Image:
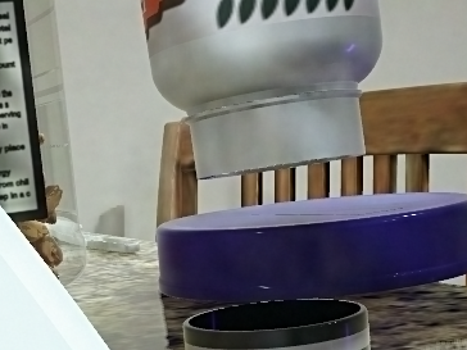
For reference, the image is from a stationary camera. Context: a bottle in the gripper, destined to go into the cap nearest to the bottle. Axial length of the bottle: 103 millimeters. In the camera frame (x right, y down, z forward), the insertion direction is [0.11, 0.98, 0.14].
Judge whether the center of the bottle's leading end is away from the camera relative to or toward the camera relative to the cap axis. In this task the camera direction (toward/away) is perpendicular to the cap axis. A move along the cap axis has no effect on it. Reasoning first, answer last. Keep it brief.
Lower end at (280, 167), cap at (273, 314)
Gap along the axis ≈ 31.3 mm
Pushed straight in, it lands at (292, 307)
Its miss has a component of 5.3 px away from the camera
Scale that way ≈ 0.73 px/mm
Offset = 5.3 / 0.73 = 7.3 mm
Answer: away
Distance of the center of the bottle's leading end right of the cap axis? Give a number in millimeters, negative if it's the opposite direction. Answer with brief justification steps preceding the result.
Lower end at (280, 167), cap at (273, 314)
Gap along the axis ≈ 31.3 mm
Pushed straight in, it lands at (292, 307)
Its miss has a component of 19.5 px right
Scale that way ≈ 4.59 px/mm
Offset = 19.5 / 4.59 = 4.2 mm
Answer: 4.2
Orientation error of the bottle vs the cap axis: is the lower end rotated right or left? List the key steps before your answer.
Lower end at (280, 167)
30 mm back along its center line: (261, 29)
If it were straight, that would be at (268, 27)
The difference has a component of 6.8 px left
At about 4.67 px/mm, that's 6.8 / 4.67 = 1.5 mm
Its tail end leans asin(1.5 / 30) = 3° that way, so its lower end points right
Answer: right
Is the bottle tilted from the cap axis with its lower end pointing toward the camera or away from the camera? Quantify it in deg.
toward, 4°
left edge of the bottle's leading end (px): (197, 179)
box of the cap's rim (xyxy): [187, 299, 360, 331]
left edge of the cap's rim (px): (188, 321)
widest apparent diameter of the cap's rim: 174 px
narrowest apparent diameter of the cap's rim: 28 px
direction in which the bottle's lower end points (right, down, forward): [0.15, 0.99, 0.07]
